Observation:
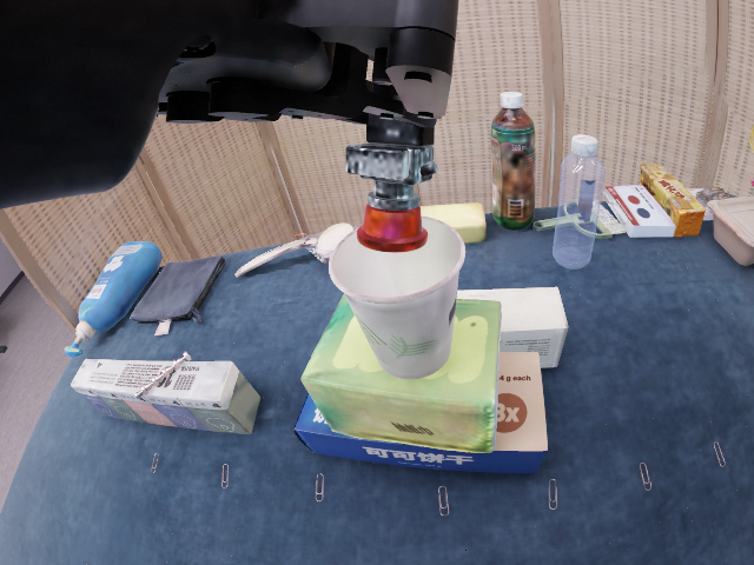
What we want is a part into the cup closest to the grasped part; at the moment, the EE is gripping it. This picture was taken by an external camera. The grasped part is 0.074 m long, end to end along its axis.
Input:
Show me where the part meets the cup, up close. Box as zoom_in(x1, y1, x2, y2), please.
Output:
zoom_in(250, 70, 570, 390)
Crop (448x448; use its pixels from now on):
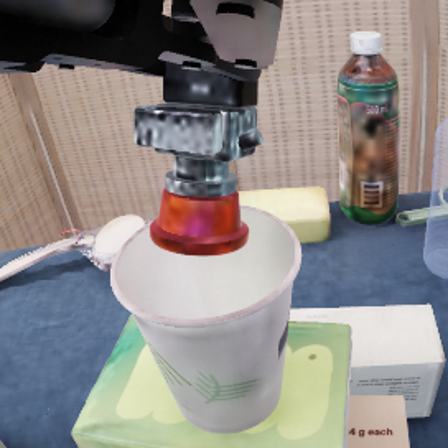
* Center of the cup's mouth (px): (204, 255)
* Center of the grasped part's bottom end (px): (199, 239)
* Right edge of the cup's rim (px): (291, 237)
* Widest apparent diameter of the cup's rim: 179 px
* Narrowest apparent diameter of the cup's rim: 107 px
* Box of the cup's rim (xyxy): [117, 207, 293, 318]
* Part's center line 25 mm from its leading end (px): (201, 174)
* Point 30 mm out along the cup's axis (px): (189, 187)
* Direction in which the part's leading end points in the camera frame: [-0.02, 0.89, 0.45]
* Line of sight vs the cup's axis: 54°
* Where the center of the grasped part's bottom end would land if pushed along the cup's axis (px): (202, 254)
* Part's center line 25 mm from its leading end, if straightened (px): (186, 182)
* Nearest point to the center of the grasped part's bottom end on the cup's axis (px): (201, 240)
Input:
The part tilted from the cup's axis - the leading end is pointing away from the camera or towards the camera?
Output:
Towards
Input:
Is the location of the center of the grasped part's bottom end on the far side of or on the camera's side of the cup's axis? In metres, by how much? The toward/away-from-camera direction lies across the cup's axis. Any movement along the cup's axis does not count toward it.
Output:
0.0008 m to the far side
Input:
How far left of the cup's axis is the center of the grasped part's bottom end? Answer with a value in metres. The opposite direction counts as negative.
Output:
+0.0007
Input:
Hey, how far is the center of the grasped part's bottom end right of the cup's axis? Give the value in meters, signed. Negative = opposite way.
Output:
-0.0007
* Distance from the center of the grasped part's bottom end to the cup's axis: 0.0011 m
